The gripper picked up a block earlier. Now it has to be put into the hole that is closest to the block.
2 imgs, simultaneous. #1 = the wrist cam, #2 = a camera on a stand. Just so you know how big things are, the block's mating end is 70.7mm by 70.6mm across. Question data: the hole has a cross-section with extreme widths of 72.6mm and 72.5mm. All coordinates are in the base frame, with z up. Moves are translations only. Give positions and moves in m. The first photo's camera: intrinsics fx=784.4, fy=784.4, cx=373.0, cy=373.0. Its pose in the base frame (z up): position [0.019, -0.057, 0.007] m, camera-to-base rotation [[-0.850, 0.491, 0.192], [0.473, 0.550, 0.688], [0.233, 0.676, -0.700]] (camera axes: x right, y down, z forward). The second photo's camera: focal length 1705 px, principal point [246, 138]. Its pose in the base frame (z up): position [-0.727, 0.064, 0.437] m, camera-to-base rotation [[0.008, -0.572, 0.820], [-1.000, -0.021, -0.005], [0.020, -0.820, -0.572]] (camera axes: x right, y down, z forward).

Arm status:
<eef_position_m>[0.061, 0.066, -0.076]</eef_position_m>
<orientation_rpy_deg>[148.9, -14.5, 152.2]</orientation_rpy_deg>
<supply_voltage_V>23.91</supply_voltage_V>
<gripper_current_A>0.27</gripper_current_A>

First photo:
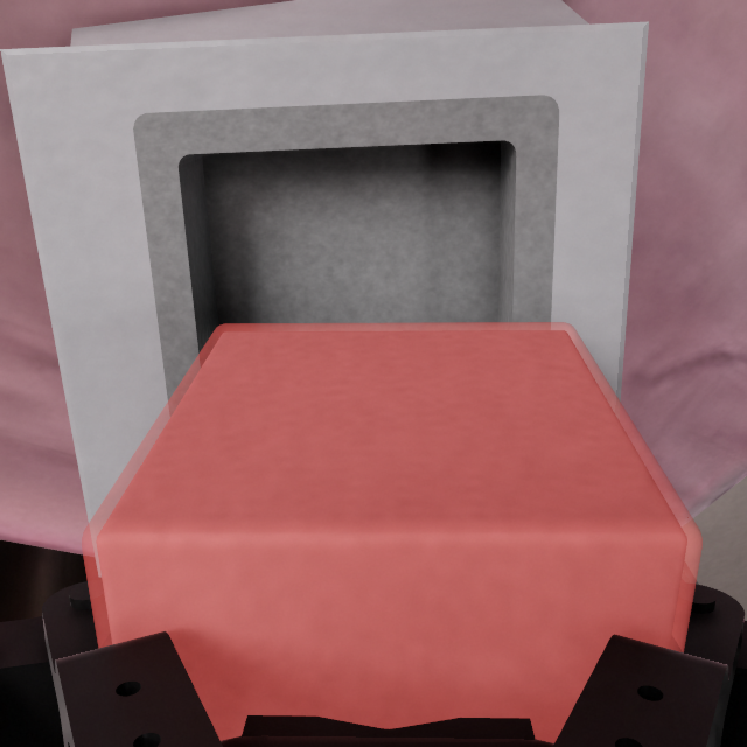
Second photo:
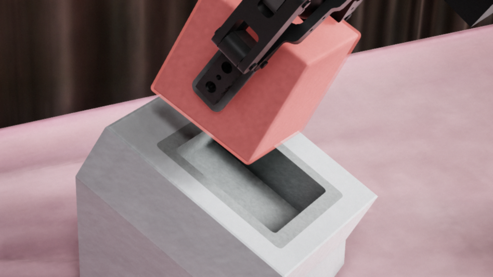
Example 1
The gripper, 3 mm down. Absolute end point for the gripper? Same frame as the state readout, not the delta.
[0.061, 0.066, -0.079]
